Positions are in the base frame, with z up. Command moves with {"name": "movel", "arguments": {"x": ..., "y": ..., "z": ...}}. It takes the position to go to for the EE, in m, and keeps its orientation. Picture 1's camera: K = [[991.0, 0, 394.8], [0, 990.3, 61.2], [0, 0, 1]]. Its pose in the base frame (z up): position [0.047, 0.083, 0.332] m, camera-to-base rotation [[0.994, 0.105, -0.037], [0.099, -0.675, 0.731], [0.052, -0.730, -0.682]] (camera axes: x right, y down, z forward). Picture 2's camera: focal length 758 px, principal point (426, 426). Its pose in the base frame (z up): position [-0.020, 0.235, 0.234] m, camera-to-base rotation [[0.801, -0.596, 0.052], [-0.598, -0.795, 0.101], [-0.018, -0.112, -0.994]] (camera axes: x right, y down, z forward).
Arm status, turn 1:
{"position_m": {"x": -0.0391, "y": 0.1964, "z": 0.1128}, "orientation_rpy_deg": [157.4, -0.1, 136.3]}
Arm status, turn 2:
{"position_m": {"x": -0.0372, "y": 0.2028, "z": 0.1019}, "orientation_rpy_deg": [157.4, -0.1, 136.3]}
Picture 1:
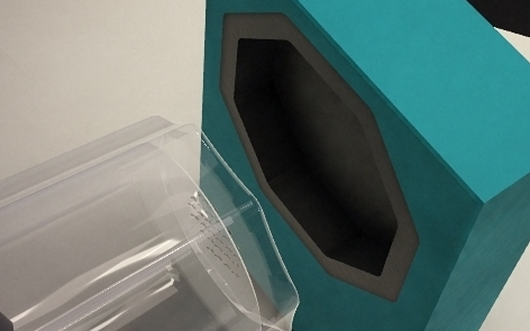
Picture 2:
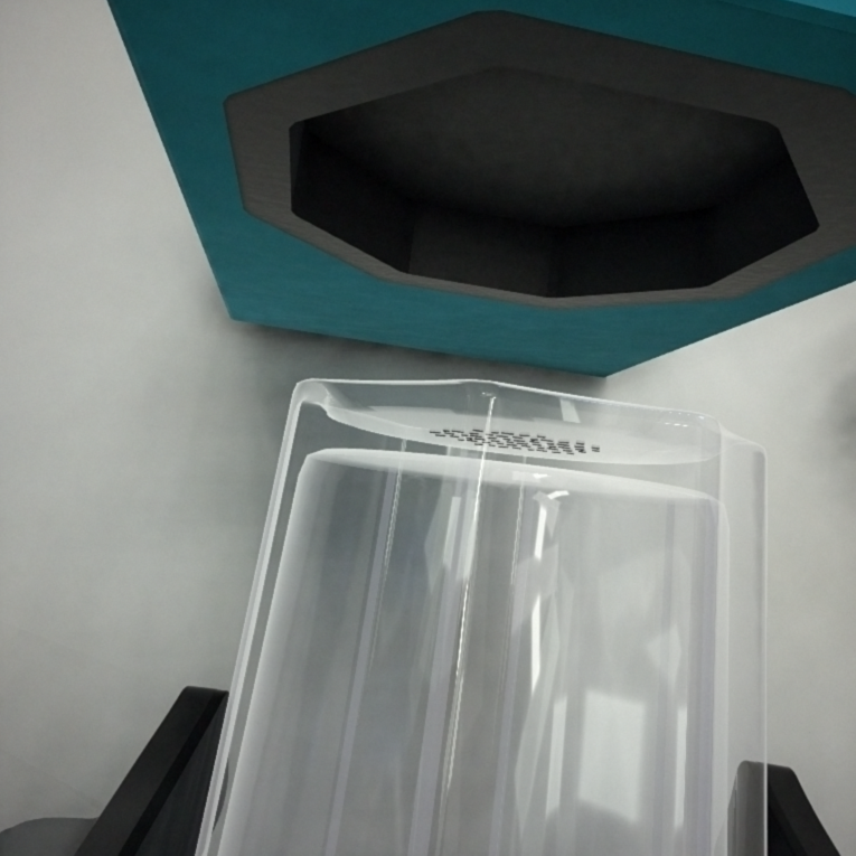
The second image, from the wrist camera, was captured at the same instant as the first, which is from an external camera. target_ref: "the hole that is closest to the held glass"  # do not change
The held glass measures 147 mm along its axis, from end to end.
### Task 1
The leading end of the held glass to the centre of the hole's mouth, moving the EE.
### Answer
{"name": "movel", "arguments": {"x": -0.0183, "y": 0.2241, "z": 0.1090}}

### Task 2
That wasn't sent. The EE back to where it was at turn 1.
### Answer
{"name": "movel", "arguments": {"x": -0.0391, "y": 0.1964, "z": 0.1128}}
